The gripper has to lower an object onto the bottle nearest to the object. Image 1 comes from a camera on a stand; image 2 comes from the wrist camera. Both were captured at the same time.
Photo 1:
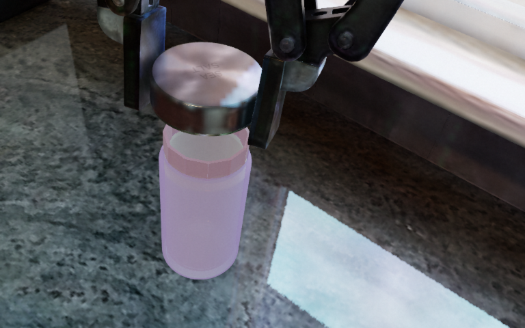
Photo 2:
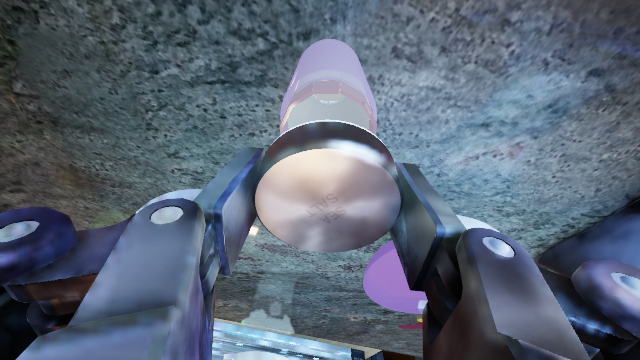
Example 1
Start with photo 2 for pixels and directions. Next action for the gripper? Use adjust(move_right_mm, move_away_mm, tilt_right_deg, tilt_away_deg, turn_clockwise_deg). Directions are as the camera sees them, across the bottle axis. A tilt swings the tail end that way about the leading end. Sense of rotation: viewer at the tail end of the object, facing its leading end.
adjust(0.0, -4.6, 0, 0, 0)
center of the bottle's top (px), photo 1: [207, 132]
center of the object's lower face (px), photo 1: [206, 100]
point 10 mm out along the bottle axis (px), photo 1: [208, 115]
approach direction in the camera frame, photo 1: [-0.12, 0.70, 0.70]
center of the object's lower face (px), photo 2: [327, 180]
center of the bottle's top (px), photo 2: [328, 137]
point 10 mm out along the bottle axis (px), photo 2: [327, 151]
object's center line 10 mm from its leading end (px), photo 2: [327, 201]
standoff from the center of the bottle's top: 0.021 m
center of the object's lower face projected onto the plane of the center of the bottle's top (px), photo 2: [327, 147]
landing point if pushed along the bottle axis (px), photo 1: [204, 139]
